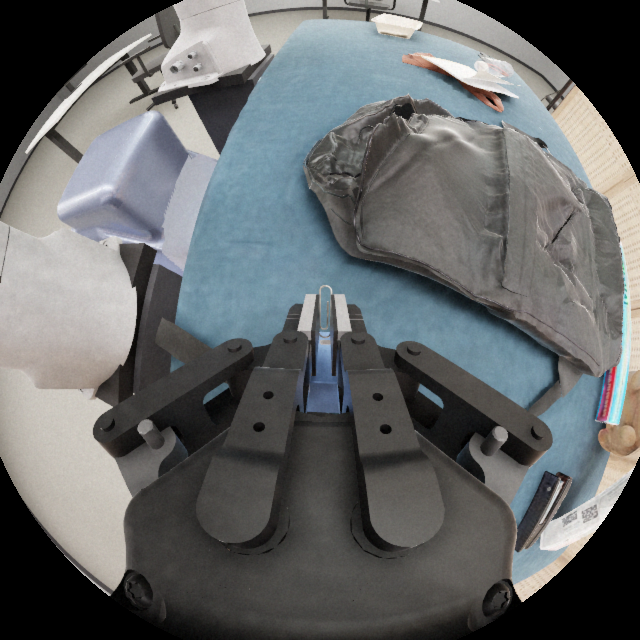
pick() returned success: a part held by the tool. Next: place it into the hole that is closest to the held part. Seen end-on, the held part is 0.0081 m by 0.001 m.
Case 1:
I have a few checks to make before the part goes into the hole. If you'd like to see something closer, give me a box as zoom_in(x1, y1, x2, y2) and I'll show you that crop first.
zoom_in(280, 280, 400, 400)
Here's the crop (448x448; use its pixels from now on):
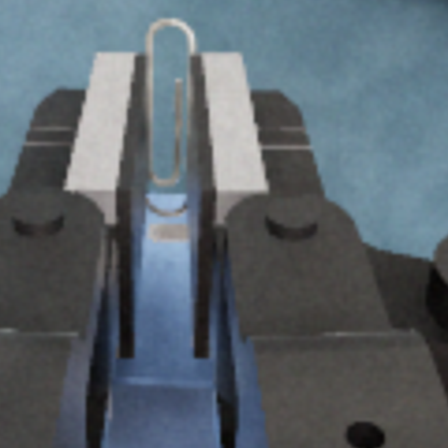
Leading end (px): [164, 216]
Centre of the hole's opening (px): [190, 233]
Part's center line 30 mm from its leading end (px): [168, 18]
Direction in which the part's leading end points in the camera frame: [-0.01, 0.90, 0.43]
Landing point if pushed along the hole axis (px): [163, 273]
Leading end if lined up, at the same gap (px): [192, 179]
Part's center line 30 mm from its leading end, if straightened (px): [169, 19]

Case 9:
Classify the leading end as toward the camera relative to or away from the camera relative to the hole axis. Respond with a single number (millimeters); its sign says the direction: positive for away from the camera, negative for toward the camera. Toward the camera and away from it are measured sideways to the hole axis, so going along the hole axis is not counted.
-11.9

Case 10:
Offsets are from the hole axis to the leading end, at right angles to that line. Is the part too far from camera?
No

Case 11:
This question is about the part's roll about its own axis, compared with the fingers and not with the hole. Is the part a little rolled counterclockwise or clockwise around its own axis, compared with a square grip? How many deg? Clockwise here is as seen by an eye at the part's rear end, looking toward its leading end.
Hard to tell from this view: somewhere between 25.0 degrees clockwise and 7.0 degrees counterclockwise. I'd look again from closer, or from another side.

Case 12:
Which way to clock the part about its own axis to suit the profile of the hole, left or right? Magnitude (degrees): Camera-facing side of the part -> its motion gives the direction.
Hard to tell from this view: probably between 8.0 degrees left and 24.0 degrees right. I'd look again from closer, or from another side.
